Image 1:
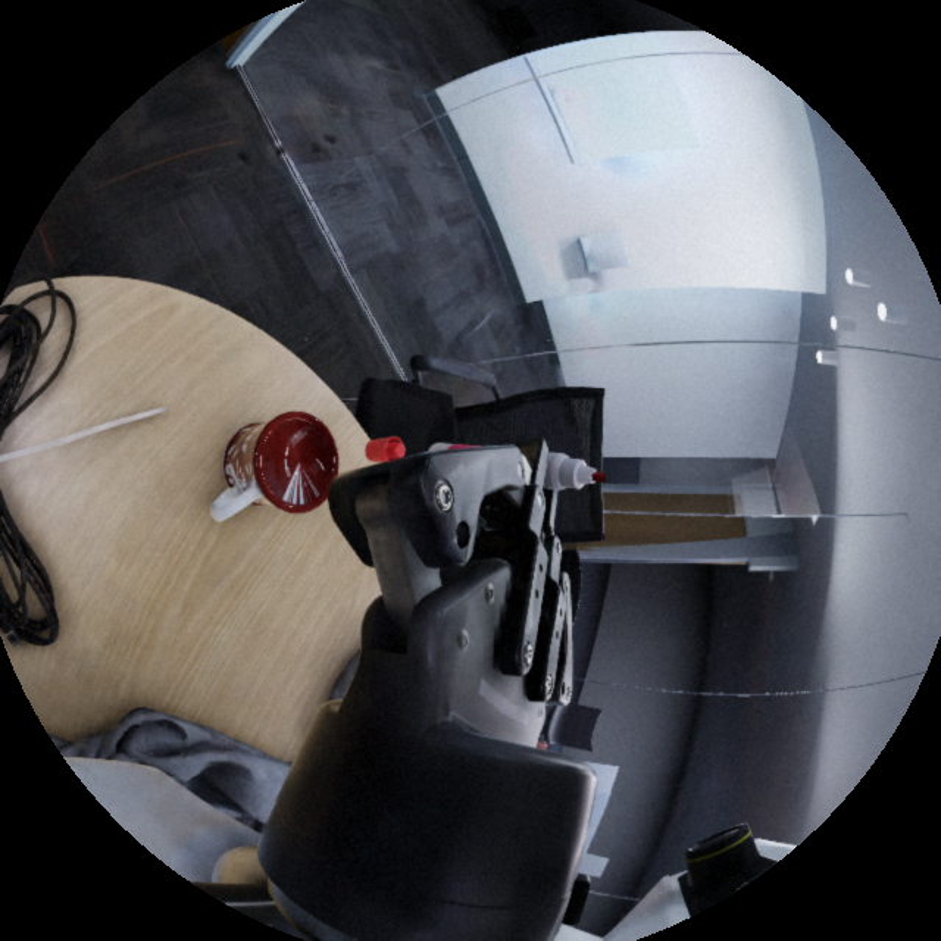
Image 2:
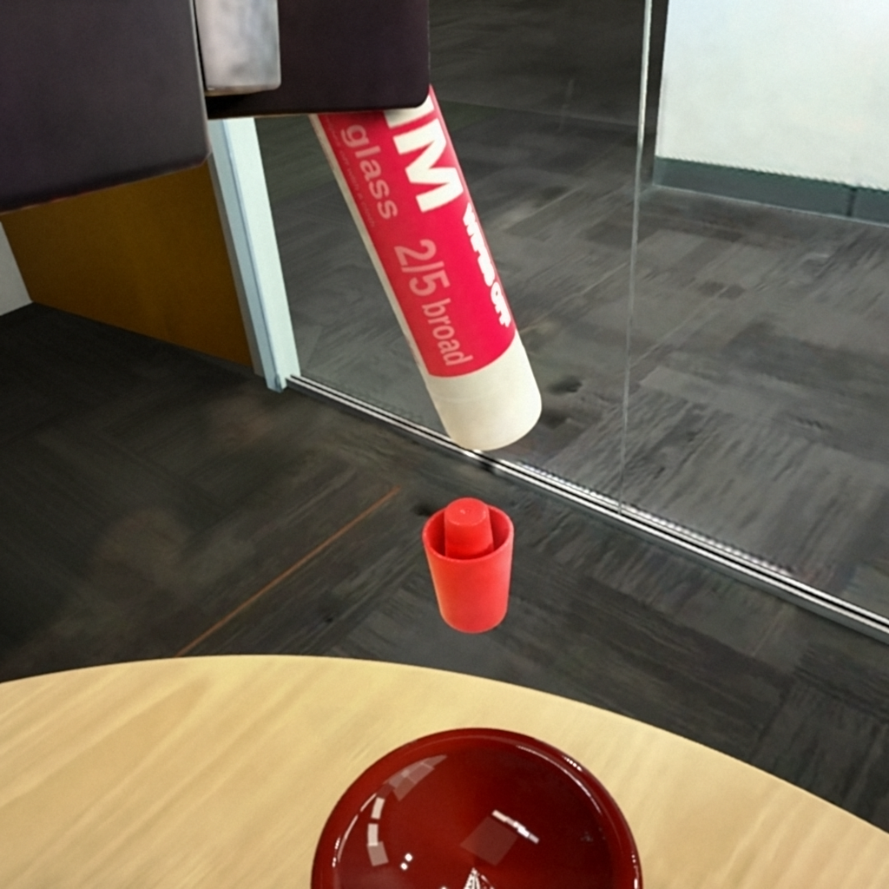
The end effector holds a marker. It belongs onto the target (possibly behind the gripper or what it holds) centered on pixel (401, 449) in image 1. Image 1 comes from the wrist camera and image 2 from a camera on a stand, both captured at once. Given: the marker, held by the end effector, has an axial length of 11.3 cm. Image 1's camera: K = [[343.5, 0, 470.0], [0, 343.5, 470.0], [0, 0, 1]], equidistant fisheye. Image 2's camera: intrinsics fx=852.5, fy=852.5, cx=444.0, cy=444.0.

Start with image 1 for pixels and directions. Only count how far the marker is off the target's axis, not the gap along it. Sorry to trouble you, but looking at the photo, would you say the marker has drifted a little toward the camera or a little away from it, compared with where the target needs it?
away
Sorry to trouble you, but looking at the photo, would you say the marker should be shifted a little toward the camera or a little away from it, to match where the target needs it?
toward
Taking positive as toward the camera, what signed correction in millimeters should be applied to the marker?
+5.7 mm
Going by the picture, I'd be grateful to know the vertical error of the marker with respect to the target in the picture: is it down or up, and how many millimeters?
Down, 5.8 mm
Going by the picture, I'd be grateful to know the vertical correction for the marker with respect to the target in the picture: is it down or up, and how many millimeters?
Up, 5.8 mm
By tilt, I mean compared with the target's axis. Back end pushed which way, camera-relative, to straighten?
Away from the camera.
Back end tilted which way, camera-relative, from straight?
Toward the camera.
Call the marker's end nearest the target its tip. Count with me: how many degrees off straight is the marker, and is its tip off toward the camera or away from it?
15.8 degrees, away from the camera.
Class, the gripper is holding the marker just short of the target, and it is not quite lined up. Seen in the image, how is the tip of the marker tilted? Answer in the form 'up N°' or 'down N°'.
up 4.8°
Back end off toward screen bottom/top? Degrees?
Toward screen bottom, 4.8°
